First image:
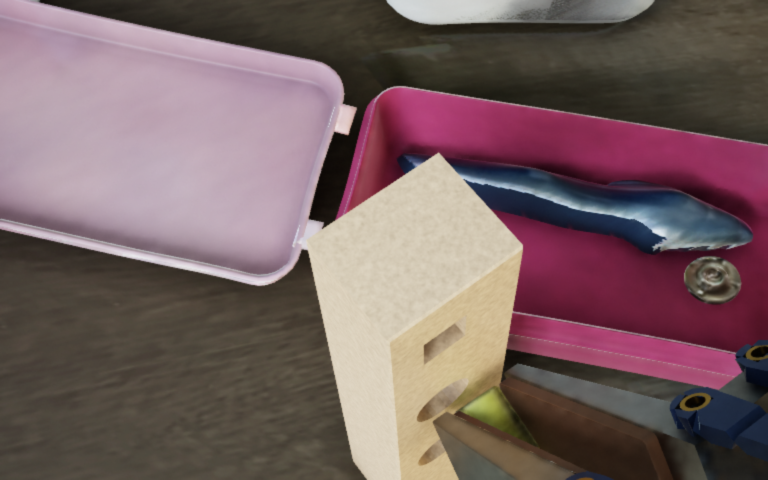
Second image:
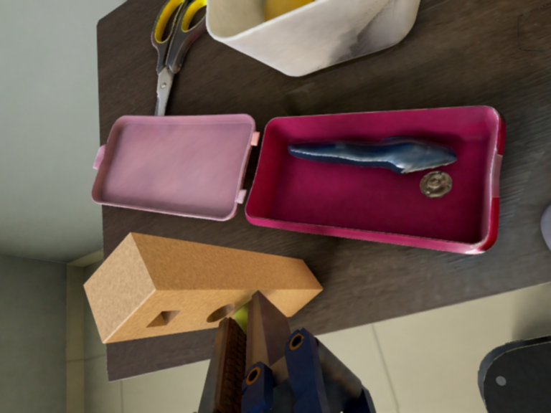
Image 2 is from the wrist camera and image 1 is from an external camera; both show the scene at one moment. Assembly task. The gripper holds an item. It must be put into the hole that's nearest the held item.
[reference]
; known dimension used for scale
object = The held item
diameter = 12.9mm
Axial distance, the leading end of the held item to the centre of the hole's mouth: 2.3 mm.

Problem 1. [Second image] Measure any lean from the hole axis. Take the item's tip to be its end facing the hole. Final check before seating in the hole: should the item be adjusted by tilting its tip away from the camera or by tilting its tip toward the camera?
It should be adjusted by tilting its tip 14.2° away from the camera.

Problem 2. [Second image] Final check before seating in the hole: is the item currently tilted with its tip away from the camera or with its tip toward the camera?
It is tilted with its tip 14.2° toward the camera.

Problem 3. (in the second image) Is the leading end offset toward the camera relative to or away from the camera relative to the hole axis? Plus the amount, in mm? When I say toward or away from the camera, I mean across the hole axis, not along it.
away, 1.8 mm

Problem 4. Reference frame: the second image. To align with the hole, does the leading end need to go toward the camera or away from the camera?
toward

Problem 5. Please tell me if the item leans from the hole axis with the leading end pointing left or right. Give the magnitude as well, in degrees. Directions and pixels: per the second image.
left, 6.5 degrees

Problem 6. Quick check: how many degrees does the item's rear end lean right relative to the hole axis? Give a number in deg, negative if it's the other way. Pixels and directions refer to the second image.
+6.5
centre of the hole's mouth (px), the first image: [442, 400]
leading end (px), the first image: [474, 398]
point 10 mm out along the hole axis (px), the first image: [469, 433]
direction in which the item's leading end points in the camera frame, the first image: [-0.55, -0.82, 0.15]
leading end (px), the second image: [242, 306]
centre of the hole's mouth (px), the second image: [220, 313]
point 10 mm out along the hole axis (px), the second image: [230, 331]
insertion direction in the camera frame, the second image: [-0.53, -0.71, 0.48]
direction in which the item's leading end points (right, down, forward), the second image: [-0.61, -0.76, 0.22]
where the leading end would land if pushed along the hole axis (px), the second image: [240, 302]
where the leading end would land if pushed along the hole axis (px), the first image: [468, 391]
